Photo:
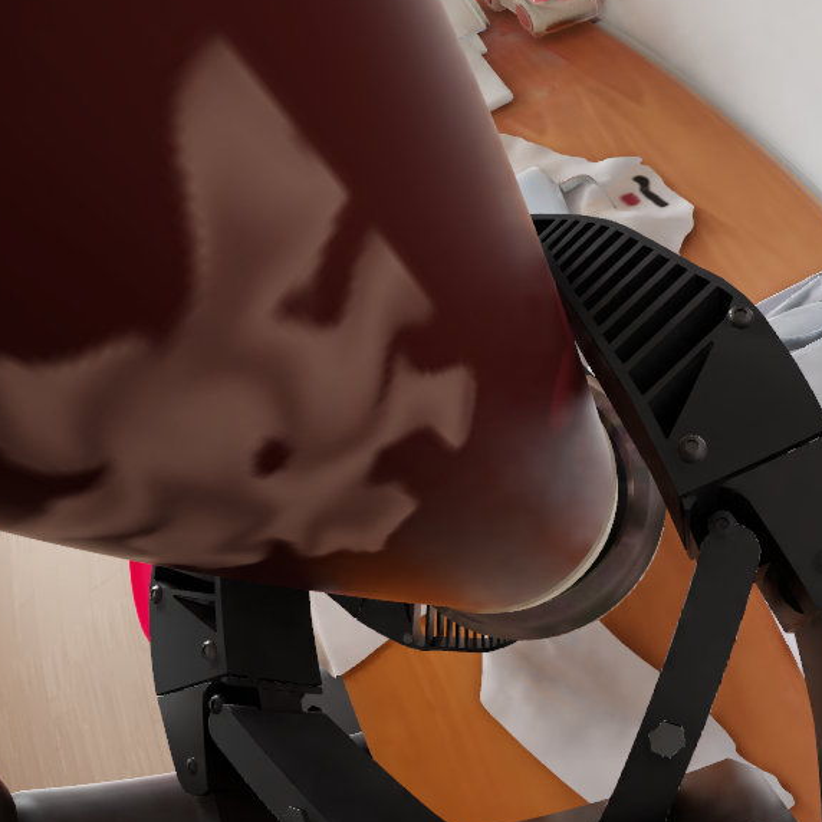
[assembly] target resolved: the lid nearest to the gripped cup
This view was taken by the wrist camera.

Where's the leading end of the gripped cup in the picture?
(502, 496)
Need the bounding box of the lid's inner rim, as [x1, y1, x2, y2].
[410, 383, 632, 606]
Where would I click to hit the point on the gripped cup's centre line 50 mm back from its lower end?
(415, 424)
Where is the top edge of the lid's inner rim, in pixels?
(515, 383)
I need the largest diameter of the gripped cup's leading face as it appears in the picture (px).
230 px
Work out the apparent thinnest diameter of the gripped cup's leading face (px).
206 px
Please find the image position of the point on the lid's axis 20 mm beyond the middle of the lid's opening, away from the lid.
(498, 470)
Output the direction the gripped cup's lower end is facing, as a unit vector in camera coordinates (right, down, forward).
[0.36, 0.32, 0.88]
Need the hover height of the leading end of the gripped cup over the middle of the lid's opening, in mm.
14.9 mm
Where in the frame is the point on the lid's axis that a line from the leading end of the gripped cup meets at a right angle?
(503, 475)
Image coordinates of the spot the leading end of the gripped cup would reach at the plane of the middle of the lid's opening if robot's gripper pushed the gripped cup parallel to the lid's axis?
(516, 508)
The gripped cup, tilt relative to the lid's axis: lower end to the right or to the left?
right
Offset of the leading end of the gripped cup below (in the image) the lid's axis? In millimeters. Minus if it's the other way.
6.0
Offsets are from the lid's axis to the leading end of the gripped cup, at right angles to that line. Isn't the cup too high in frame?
No
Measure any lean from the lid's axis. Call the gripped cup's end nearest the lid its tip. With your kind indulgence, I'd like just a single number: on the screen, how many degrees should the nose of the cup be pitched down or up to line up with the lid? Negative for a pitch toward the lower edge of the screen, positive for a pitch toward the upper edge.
+2.9°
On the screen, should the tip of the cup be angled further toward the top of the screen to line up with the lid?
Yes
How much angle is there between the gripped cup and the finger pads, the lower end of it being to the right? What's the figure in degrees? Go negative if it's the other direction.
-0.1
